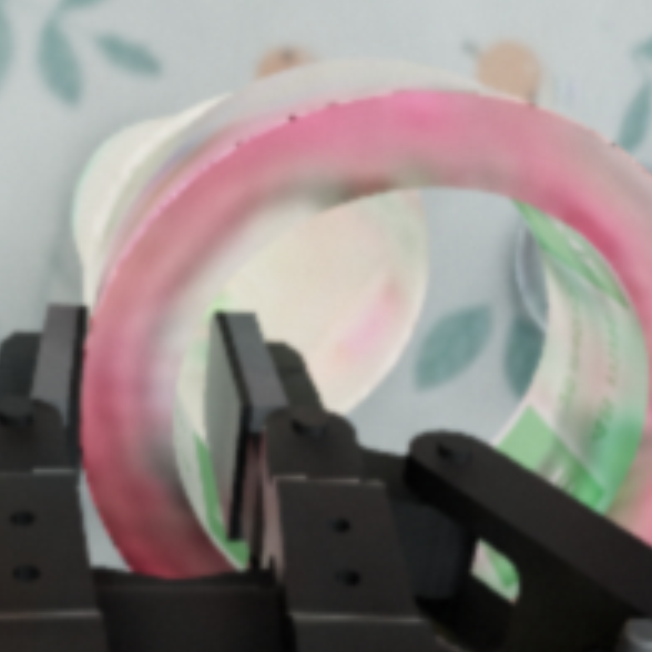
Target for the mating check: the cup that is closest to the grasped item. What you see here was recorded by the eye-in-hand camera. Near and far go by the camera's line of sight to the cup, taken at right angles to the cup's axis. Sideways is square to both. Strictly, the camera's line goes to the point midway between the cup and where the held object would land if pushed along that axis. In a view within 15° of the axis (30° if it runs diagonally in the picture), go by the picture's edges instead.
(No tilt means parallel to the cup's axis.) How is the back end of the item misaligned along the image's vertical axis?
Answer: Tilted down

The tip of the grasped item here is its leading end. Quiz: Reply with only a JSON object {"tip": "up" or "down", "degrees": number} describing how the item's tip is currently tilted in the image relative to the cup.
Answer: {"tip": "up", "degrees": 10}

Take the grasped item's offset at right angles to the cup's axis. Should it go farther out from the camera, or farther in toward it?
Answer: Farther in toward the camera, 13.3 mm.

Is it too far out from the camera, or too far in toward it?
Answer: Too far out from the camera, 13.3 mm.

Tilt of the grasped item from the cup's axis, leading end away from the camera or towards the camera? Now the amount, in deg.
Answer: 10° away

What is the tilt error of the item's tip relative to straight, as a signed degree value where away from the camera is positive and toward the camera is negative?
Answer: +10°

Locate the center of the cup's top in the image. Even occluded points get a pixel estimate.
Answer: (268, 275)

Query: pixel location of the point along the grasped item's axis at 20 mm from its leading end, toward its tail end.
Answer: (387, 369)

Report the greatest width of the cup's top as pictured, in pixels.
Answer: 370

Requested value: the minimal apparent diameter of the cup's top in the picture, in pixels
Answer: 334

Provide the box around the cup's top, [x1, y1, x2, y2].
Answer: [83, 91, 432, 448]

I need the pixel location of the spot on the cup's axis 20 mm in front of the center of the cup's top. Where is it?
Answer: (305, 298)

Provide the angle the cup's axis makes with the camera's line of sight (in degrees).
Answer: 25

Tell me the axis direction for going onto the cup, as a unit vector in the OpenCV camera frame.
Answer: [-0.35, -0.28, 0.89]

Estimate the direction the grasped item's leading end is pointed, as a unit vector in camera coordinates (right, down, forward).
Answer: [-0.12, -0.35, 0.93]

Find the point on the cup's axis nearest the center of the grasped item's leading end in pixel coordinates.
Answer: (311, 301)

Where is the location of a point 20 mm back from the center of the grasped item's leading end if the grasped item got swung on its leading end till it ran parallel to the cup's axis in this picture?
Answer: (412, 361)

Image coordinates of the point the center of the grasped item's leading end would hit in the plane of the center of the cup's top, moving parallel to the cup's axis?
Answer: (317, 302)
